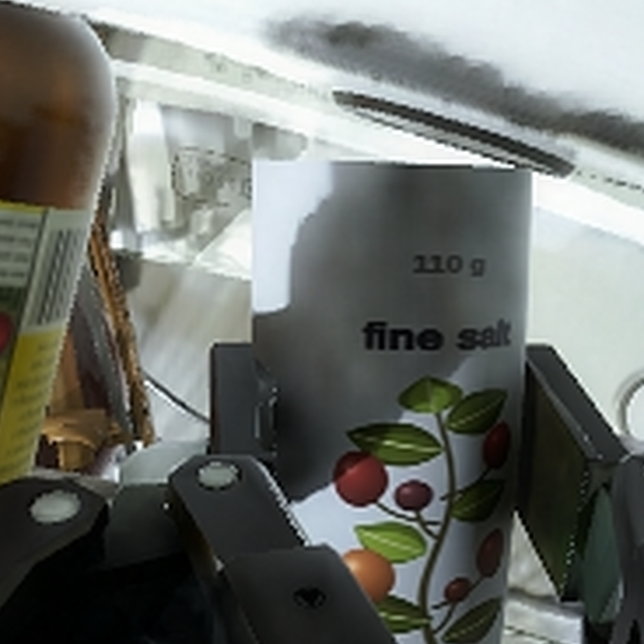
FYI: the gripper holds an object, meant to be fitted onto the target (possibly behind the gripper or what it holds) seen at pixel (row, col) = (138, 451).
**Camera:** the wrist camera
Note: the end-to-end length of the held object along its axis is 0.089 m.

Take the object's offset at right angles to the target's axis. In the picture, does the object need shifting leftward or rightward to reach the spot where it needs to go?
It needs shifting rightward.

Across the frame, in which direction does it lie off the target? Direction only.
left

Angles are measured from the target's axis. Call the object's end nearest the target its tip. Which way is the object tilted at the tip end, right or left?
Left
